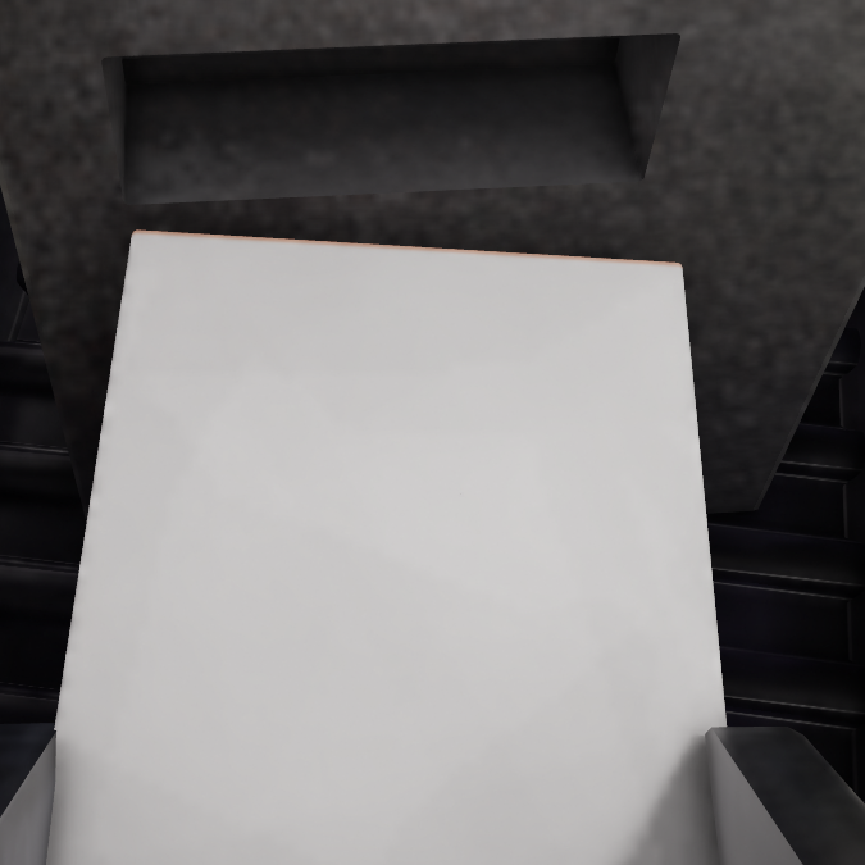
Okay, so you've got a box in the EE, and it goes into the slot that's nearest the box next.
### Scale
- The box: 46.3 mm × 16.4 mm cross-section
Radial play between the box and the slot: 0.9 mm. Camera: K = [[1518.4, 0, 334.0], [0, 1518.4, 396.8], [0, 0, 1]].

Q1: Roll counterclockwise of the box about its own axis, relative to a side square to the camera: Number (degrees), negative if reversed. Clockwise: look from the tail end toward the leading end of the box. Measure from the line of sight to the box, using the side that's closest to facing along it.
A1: -3

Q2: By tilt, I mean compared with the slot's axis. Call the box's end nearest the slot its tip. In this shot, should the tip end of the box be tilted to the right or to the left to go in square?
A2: It should be tilted to the left.

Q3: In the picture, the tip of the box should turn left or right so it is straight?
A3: left

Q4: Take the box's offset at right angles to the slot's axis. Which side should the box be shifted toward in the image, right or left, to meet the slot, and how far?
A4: Right, 0.9 mm

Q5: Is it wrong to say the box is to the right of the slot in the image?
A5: Yes

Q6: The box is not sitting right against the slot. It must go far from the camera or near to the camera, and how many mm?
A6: Near to the camera, by 10.1 mm.

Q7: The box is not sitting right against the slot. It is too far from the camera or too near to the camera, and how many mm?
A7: Too far from the camera, by 10.1 mm.

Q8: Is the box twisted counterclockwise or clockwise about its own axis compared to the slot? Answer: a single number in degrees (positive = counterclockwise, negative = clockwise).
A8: -1
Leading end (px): (400, 302)
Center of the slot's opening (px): (389, 123)
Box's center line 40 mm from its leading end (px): (387, 735)
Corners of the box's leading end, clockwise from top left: (132, 227), (683, 260), (643, 369), (145, 339)
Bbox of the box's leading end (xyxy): [132, 227, 683, 369]
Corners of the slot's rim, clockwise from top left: (100, 57), (681, 33), (643, 181), (124, 205)
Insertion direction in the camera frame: [-0.07, -0.83, 0.56]
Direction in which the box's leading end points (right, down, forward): [0.05, -0.84, 0.55]

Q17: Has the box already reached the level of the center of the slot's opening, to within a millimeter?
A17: No
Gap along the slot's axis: 11.9 mm
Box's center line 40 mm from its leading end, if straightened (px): (451, 731)
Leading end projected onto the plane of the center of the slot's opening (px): (388, 200)
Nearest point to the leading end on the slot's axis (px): (402, 227)
